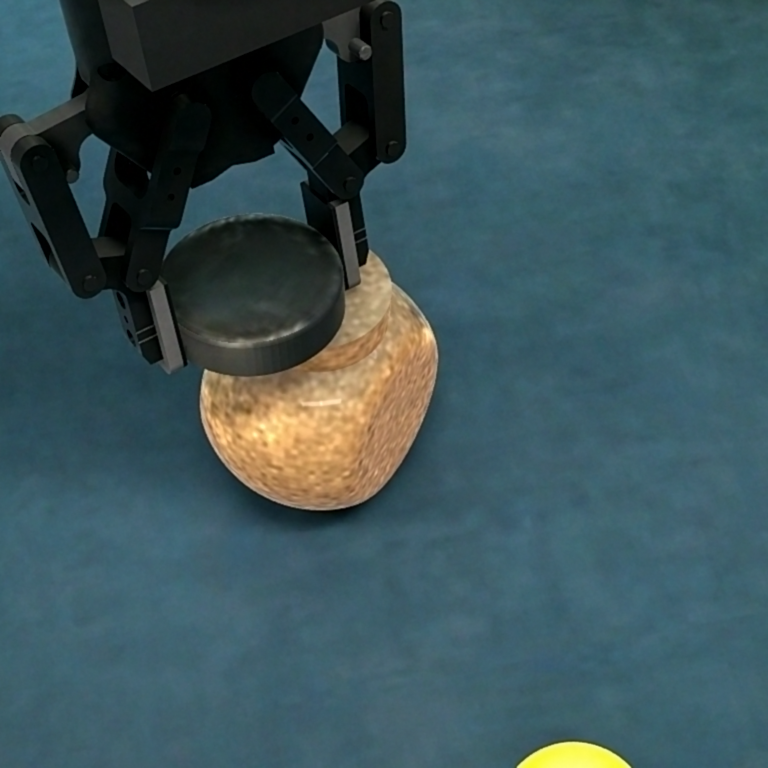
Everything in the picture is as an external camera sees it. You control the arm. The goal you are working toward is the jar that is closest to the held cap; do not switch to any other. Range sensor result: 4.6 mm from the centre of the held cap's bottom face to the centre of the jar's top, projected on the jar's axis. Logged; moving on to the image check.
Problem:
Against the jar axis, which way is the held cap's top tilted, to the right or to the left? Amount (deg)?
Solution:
1.4 degrees left
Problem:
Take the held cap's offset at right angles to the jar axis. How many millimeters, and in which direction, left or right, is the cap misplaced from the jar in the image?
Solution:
23 mm, left
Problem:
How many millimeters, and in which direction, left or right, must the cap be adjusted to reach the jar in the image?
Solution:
23 mm, right
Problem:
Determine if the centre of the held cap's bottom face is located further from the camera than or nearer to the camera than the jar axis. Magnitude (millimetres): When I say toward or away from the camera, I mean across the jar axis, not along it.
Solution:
11 mm nearer
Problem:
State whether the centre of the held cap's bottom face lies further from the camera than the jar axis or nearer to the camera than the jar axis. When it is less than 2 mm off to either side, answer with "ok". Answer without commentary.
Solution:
Nearer
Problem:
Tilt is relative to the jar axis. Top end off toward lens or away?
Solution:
away
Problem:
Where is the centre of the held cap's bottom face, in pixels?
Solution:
(253, 308)
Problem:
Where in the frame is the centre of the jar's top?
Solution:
(316, 289)
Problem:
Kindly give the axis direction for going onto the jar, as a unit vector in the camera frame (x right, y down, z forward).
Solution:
[0.00, 0.62, 0.79]
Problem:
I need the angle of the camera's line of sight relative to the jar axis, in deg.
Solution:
41.0
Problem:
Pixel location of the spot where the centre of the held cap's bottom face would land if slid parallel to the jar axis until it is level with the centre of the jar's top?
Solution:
(254, 317)
